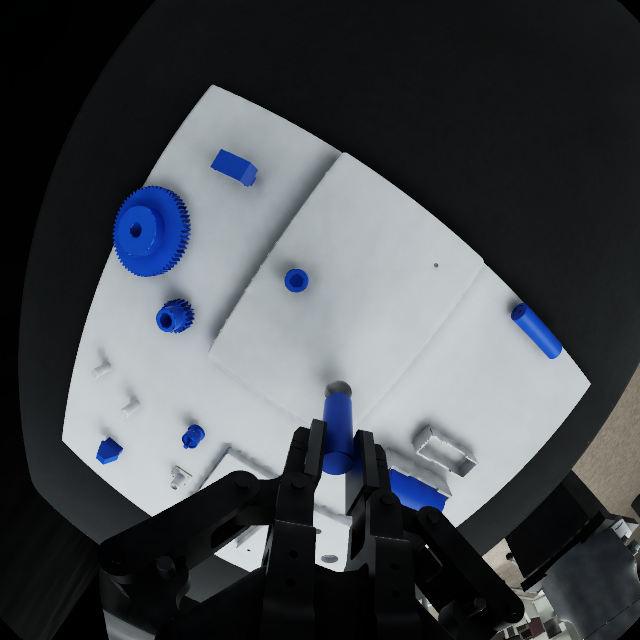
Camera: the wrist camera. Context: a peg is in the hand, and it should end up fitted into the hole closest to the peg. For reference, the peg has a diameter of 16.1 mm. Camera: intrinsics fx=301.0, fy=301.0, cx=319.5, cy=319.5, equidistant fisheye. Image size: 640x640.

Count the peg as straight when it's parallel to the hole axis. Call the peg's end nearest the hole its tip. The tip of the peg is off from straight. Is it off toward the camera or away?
toward

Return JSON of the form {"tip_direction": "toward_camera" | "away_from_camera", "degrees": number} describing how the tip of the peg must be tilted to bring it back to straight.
{"tip_direction": "away_from_camera", "degrees": 6}

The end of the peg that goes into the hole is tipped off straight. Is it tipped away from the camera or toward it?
toward
